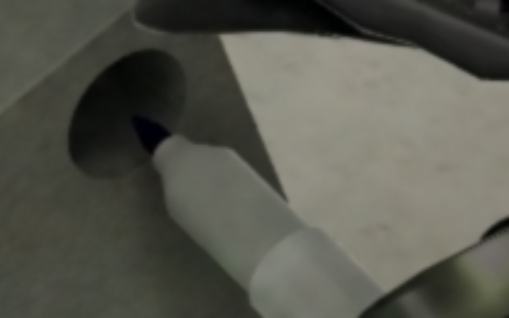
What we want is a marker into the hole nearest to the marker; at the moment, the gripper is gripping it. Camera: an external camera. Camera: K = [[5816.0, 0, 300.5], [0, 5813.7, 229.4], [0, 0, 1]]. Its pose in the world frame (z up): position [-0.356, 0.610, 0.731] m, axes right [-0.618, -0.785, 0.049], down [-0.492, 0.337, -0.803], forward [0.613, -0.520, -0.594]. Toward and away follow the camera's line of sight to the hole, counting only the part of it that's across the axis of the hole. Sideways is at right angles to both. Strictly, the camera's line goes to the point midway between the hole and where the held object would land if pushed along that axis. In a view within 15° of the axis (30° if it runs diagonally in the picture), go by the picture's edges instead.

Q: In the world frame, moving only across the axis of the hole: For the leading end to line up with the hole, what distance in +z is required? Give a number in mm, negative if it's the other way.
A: -0.3
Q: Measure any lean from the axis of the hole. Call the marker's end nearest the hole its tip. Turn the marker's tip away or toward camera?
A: away
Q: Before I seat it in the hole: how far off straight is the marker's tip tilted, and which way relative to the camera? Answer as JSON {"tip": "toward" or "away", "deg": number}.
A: {"tip": "toward", "deg": 5}
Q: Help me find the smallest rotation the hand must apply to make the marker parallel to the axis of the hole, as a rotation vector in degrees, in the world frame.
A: [0, 7, 0]
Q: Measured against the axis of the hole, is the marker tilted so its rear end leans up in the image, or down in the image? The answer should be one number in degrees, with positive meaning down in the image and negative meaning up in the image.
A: 5
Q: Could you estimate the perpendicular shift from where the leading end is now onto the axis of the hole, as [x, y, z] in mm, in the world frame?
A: [0.0, 0.0, -0.3]
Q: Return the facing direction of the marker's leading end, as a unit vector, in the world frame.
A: [0.99, 0.00, 0.12]
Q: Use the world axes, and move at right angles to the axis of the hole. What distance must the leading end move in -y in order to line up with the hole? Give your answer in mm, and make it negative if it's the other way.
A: 0.0
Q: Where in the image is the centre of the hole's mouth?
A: [127, 114]
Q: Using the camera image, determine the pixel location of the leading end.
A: [132, 116]
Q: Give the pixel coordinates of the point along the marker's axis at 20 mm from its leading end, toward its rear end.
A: [237, 217]
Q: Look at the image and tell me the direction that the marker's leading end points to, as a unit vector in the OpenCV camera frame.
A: [-0.61, -0.59, 0.54]
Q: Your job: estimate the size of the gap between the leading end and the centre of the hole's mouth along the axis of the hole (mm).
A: 1.0
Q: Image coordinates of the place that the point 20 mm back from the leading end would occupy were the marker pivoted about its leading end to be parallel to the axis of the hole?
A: [238, 201]
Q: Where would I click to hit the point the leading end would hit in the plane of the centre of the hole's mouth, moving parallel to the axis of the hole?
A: [127, 112]
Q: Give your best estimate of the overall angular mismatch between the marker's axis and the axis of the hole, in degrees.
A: 7
